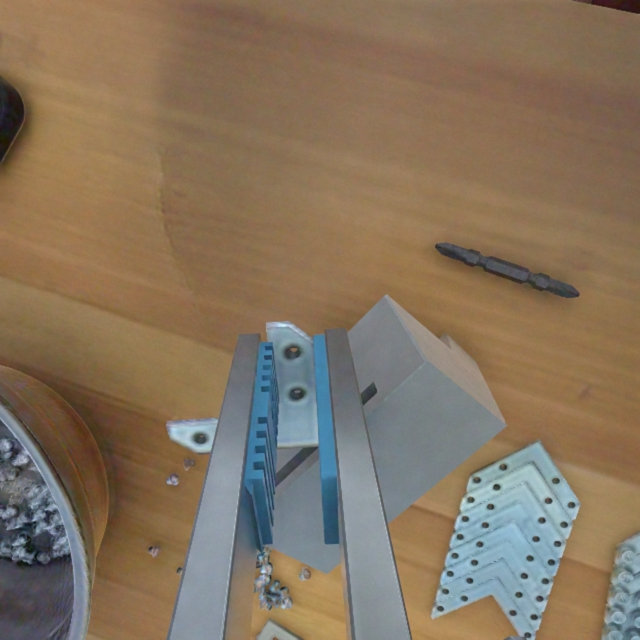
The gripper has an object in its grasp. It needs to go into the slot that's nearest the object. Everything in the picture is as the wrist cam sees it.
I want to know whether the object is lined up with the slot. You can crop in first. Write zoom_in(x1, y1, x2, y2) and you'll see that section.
zoom_in(180, 310, 480, 610)
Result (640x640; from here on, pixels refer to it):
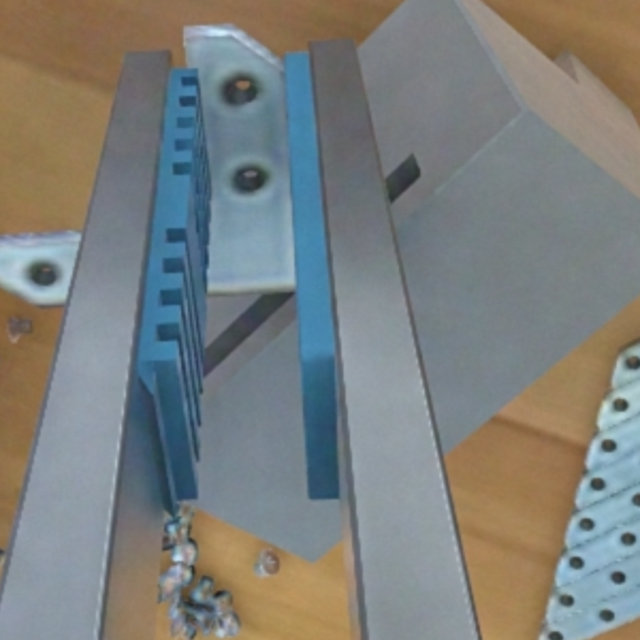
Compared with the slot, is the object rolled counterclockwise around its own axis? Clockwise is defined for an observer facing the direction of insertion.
no
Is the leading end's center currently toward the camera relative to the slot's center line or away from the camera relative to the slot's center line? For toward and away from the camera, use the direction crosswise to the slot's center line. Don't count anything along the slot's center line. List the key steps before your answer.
Leading end at (305, 286), slot at (292, 280)
Gap along the axis ≈ 0.6 mm
Pushed straight in, it lands at (308, 288)
Its miss has a component of 18.2 px toward the camera
Scale that way ≈ 3.61 px/mm
Offset = 18.2 / 3.61 = 5.0 mm
Answer: toward
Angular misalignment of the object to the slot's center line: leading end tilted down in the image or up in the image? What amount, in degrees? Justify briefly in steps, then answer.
Leading end at (305, 286)
30 mm back along its center line: (140, 186)
If it were straight, that would be at (141, 184)
The difference has a component of 2.1 px down in the image
At about 7.71 px/mm, that's 2.1 / 7.71 = 0.3 mm
Its tail end leans asin(0.3 / 30) = 1° that way, so its leading end points up in the image
Answer: up, 1 deg
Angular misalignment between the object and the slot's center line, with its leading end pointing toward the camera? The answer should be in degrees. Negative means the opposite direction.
0
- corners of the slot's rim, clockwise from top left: (177, 374), (413, 152), (422, 175), (178, 402)
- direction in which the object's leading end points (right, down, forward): [0.73, 0.55, 0.40]
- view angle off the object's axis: 58 deg
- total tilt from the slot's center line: 1 deg
